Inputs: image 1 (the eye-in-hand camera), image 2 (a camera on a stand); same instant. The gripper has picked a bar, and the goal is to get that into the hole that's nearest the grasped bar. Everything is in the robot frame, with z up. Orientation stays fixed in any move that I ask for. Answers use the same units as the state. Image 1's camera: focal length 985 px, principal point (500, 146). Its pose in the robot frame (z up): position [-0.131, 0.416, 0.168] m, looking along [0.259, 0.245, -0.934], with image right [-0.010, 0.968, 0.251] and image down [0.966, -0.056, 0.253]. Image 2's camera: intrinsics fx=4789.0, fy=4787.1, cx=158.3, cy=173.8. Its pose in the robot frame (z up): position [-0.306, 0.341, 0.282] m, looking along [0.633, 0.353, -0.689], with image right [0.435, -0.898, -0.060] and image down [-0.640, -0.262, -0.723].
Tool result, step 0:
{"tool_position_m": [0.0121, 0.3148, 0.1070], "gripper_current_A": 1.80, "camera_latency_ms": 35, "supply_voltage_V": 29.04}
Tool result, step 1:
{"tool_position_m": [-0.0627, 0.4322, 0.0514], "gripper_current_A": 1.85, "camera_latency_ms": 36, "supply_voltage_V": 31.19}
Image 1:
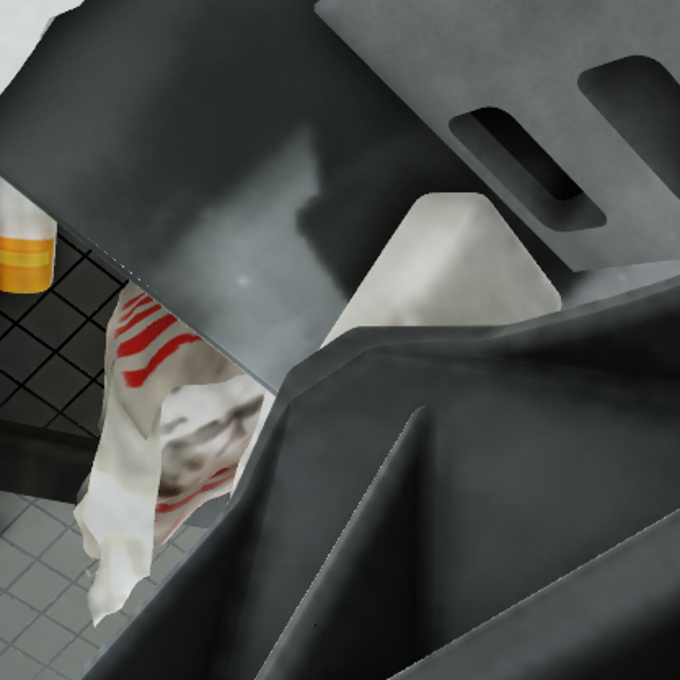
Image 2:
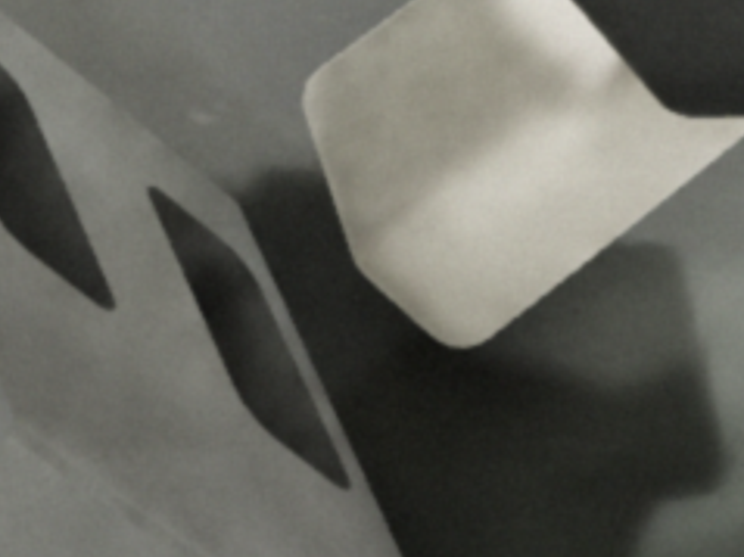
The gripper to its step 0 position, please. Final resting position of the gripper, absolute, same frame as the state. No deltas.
[0.0121, 0.3148, 0.1070]
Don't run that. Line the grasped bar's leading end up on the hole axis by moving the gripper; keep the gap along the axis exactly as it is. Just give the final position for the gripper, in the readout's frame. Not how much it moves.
[-0.0648, 0.4309, 0.0521]
